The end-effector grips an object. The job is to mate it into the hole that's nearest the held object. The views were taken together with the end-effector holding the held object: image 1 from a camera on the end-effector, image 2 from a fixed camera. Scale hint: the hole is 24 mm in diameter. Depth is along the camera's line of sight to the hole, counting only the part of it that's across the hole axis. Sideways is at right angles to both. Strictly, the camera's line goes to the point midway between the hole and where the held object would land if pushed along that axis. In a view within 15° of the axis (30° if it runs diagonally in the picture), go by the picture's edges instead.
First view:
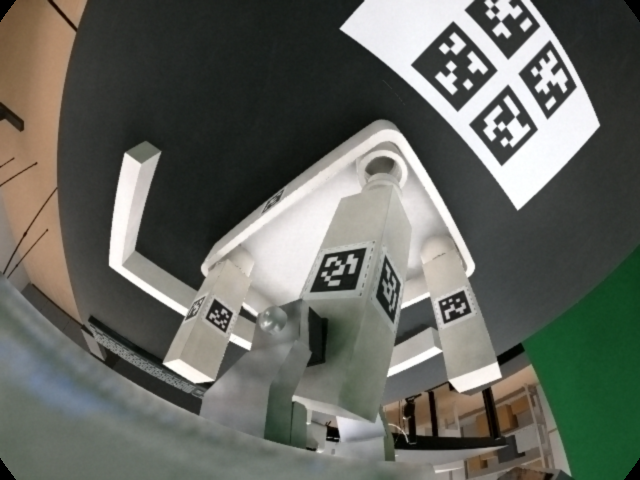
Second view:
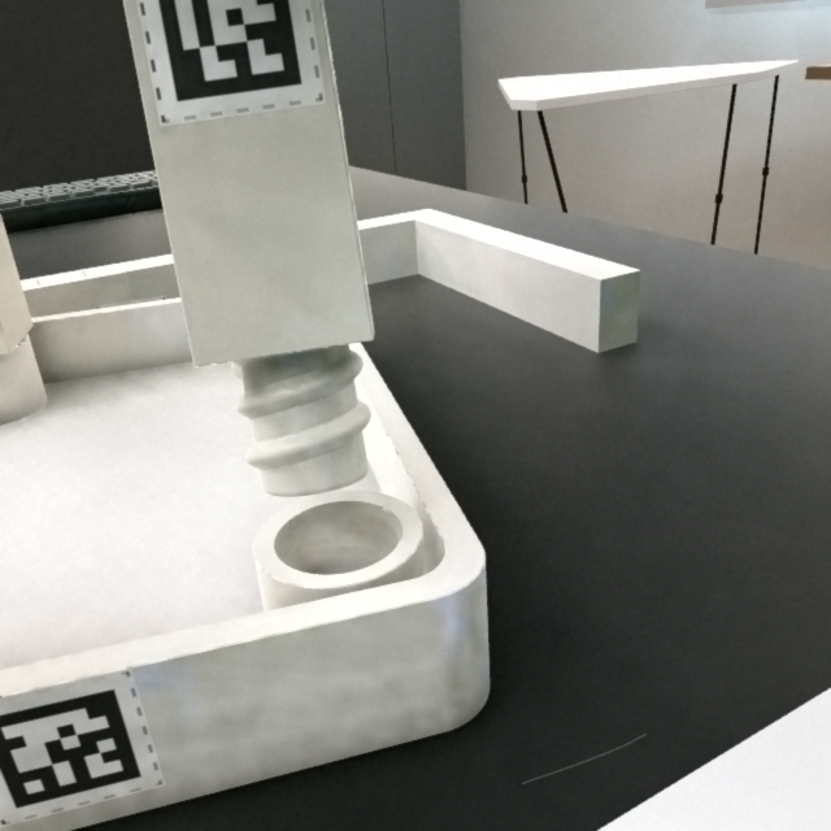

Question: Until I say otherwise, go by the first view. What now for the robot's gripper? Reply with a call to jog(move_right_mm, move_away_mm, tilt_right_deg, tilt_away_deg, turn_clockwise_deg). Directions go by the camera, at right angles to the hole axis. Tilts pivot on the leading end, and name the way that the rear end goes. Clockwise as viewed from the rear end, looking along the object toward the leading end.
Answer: jog(1.7, -3.1, 16, -6, 0)
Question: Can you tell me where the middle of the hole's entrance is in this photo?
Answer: (383, 174)
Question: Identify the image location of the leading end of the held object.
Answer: (383, 186)
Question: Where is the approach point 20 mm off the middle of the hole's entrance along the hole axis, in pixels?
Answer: (387, 187)
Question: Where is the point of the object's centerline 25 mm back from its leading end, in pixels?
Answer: (377, 212)
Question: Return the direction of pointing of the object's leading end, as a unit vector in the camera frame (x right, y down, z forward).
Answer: [0.31, -0.71, 0.63]
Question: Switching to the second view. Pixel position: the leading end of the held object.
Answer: (316, 483)
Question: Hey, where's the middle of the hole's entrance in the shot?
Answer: (337, 535)
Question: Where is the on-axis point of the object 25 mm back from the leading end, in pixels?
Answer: (294, 351)
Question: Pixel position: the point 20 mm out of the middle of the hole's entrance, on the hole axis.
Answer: (325, 443)
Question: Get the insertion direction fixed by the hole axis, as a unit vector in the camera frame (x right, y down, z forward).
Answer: [0.07, 0.90, 0.43]
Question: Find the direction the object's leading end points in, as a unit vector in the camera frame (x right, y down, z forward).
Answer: [0.15, 0.98, 0.16]
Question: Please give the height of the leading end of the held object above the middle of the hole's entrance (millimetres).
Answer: 10.7
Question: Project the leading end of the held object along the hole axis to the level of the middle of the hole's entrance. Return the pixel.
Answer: (323, 530)
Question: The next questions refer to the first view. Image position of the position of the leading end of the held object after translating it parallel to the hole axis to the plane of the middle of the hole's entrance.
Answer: (381, 179)
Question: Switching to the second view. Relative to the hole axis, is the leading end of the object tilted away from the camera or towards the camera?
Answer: towards
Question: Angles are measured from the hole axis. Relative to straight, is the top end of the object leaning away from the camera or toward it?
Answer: It leans 17 degrees away from the camera.
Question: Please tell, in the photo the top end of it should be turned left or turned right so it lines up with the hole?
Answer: right
